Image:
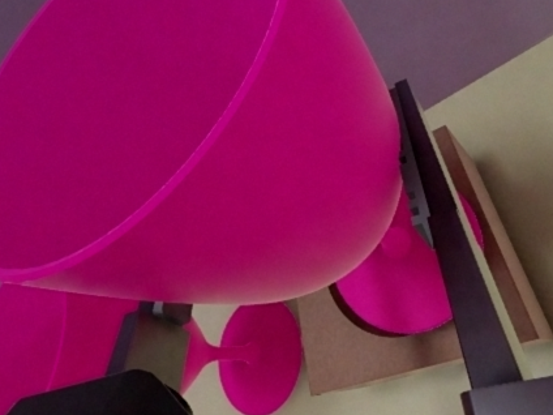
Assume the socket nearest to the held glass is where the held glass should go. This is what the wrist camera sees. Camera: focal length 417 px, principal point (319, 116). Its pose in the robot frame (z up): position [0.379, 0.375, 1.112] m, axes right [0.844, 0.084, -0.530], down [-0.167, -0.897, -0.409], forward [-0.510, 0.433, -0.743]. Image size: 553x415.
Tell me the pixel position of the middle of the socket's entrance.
(386, 254)
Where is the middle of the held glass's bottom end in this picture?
(401, 245)
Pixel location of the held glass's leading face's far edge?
(338, 219)
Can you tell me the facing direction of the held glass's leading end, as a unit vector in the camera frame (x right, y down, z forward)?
[0.47, 0.45, 0.76]
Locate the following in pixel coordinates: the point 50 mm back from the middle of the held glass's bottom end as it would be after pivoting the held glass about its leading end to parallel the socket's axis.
(352, 223)
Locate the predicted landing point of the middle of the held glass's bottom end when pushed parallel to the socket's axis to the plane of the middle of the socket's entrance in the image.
(409, 249)
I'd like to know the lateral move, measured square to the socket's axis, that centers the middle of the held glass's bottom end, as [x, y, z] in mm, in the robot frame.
[-12.8, -2.1, 0.0]
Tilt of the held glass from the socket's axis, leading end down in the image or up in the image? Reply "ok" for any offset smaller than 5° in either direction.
ok
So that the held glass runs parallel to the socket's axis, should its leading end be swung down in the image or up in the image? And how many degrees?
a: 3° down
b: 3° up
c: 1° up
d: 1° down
b
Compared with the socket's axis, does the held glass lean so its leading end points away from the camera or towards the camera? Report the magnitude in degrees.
away, 3°
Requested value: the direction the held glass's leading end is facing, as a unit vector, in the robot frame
[-0.07, -0.04, -1.00]
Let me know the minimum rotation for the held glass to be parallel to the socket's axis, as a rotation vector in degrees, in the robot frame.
[2, -4, 0]
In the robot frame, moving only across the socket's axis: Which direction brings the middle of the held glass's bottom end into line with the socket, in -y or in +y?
-y
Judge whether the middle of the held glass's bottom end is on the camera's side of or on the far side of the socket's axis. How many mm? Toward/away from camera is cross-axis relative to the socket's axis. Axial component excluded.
camera's side, 11.1 mm
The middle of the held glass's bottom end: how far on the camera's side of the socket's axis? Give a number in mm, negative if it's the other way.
11.1
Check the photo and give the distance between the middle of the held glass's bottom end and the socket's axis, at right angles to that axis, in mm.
12.9 mm
